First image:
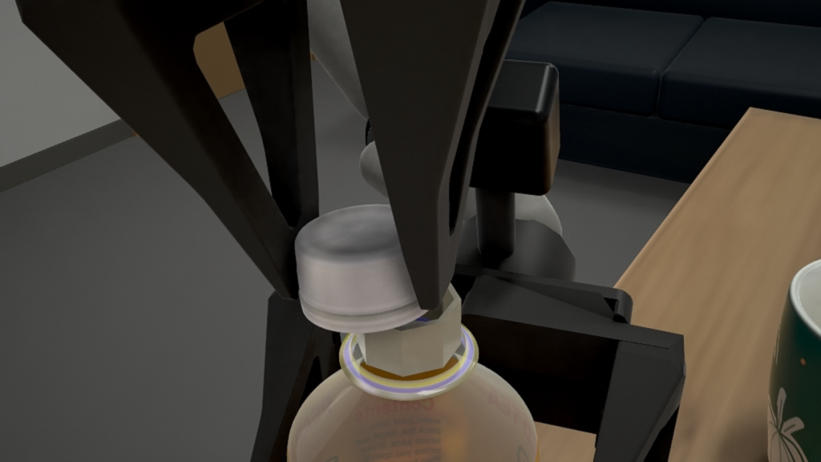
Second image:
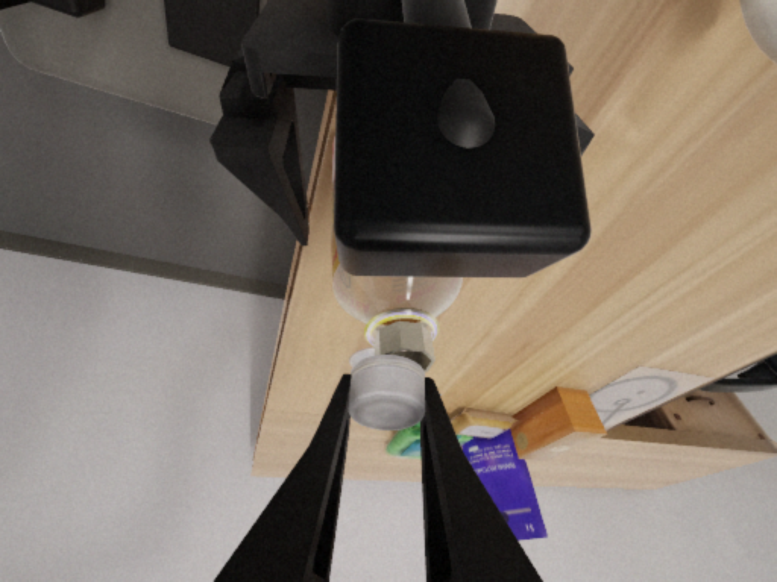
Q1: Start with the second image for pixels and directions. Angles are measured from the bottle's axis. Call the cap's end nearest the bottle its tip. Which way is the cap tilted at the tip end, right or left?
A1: Right
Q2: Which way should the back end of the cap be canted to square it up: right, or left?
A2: It should be canted right.
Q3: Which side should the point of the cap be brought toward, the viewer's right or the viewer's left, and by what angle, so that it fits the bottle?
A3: The viewer's left, 4.5°
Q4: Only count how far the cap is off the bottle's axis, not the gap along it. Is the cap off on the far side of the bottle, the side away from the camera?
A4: Yes
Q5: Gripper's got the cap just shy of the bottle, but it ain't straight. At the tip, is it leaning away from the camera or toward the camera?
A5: Away
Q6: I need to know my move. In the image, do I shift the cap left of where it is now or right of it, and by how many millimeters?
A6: Right of it, 7.2 mm
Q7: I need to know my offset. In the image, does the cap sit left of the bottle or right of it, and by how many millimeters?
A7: Left of it, 7.2 mm
